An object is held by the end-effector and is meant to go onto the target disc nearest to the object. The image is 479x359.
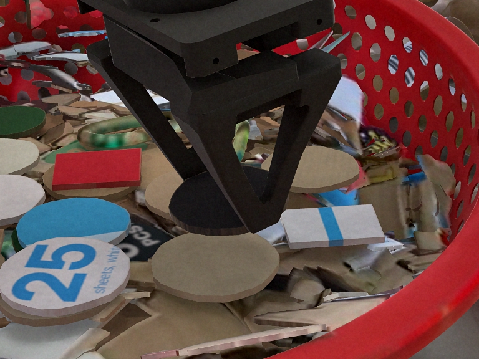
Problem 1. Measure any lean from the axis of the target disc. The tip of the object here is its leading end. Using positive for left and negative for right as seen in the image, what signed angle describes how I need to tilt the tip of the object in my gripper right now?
6°
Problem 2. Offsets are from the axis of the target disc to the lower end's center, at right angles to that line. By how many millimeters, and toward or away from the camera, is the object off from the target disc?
3.1 mm toward the camera.
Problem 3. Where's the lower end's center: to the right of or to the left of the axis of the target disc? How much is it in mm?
right, 7.6 mm
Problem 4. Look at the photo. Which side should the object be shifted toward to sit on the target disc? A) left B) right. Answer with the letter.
A
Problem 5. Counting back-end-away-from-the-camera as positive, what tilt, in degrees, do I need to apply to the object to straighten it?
3 degrees
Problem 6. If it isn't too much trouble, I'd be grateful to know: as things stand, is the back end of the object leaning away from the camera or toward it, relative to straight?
Toward
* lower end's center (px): (229, 202)
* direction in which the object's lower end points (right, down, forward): [0.12, 0.86, 0.50]
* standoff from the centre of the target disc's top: 31.9 mm
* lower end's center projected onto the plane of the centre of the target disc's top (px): (231, 262)
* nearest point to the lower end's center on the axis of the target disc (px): (212, 199)
